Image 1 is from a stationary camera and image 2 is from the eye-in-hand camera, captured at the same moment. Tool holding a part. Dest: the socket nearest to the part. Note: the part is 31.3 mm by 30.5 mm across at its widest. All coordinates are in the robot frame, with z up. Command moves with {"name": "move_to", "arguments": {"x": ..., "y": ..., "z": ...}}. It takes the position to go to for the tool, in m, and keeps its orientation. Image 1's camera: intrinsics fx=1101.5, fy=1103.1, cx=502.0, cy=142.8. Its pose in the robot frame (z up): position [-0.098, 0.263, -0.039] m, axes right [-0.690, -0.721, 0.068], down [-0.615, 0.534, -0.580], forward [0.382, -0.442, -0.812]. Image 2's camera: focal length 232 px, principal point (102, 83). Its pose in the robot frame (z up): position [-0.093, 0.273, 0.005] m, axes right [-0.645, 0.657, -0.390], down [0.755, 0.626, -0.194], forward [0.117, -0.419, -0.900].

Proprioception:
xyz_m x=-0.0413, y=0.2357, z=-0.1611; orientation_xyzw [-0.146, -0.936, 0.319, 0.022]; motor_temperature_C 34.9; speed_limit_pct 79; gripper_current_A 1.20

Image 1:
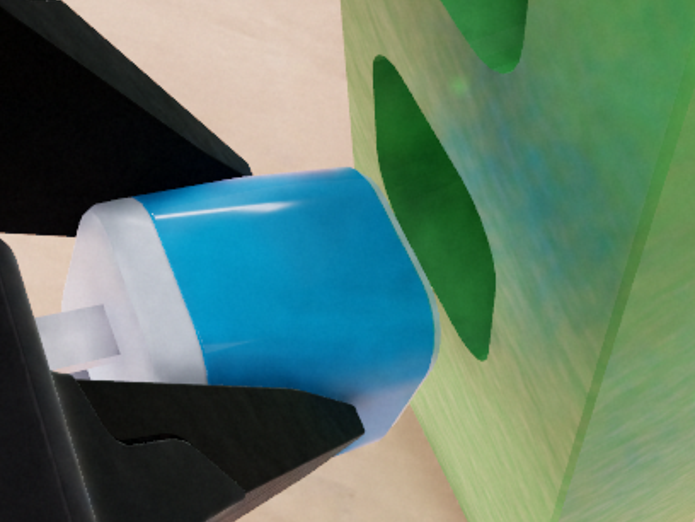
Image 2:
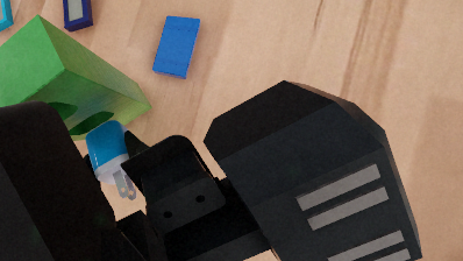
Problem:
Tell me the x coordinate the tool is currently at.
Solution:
-0.0413 m

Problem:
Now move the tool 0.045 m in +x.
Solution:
{"name": "move_to", "arguments": {"x": 0.0037, "y": 0.2357, "z": -0.1611}}
